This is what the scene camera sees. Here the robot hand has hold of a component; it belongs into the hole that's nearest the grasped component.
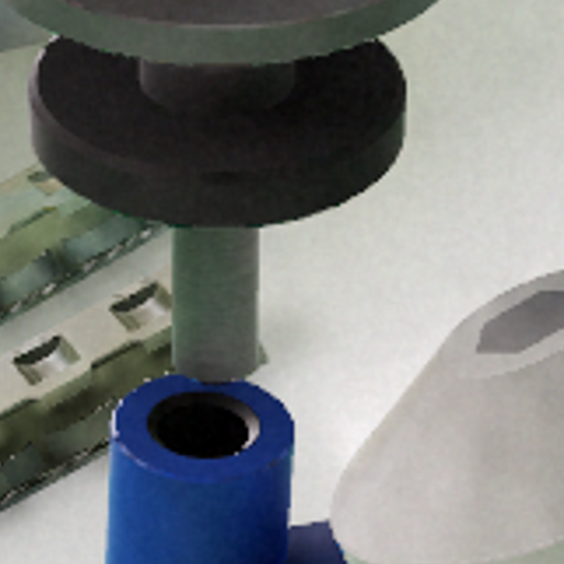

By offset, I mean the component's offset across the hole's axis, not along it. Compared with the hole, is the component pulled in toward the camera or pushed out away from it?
Pushed out
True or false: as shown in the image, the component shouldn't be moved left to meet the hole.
False
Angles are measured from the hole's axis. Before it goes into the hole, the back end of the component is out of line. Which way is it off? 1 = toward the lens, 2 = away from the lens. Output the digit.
2
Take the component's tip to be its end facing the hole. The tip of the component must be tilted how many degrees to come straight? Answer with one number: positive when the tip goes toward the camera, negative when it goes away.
-1.9°
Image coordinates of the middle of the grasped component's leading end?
[214, 365]
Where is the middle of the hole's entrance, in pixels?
[204, 426]
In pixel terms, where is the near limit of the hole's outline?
[203, 454]
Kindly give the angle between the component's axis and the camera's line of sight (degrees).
56.6°
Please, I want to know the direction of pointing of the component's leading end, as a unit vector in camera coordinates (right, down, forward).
[0.00, 0.84, 0.54]
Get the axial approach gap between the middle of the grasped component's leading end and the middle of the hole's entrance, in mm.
3 mm
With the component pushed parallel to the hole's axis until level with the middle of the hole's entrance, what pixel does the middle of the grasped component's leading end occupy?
[213, 393]
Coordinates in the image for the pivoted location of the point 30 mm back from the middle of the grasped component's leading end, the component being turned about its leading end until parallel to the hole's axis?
[222, 93]
